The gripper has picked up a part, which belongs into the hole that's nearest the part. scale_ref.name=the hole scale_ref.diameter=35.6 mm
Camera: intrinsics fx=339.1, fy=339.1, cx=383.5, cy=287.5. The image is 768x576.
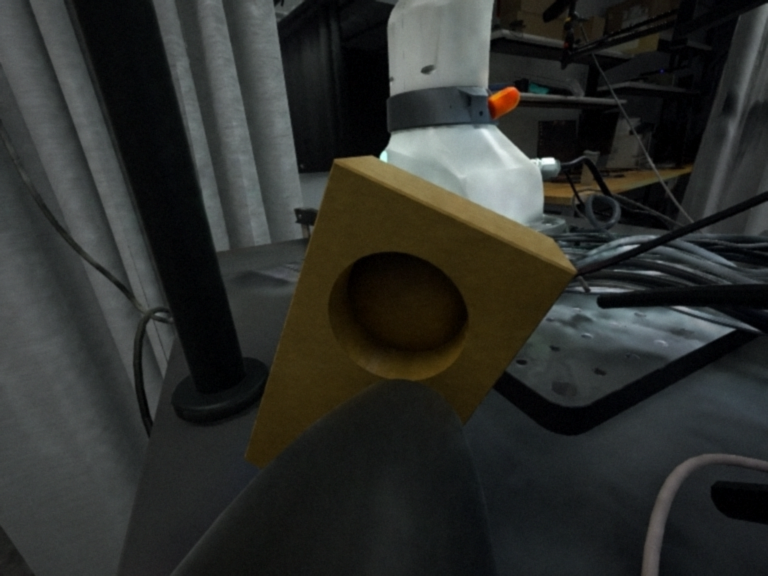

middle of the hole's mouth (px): x=394, y=321
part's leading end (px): x=407, y=425
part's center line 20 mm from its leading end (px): x=380, y=501
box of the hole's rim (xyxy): [328, 252, 468, 380]
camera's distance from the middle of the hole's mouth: 8.4 cm
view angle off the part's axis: 40°
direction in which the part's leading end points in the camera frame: [0.29, -0.27, 0.92]
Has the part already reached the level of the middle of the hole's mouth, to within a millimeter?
no
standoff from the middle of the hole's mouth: 15.1 mm
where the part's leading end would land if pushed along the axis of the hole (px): x=418, y=383
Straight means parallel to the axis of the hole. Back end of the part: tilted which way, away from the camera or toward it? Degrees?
Toward the camera, 5°
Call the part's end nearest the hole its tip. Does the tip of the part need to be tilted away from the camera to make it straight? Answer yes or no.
no
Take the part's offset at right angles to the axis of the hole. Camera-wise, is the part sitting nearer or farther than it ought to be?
farther
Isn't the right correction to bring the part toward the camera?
Yes
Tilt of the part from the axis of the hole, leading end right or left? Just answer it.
right
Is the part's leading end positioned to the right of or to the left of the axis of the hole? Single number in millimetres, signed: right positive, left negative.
11.0
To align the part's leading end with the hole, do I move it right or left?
left
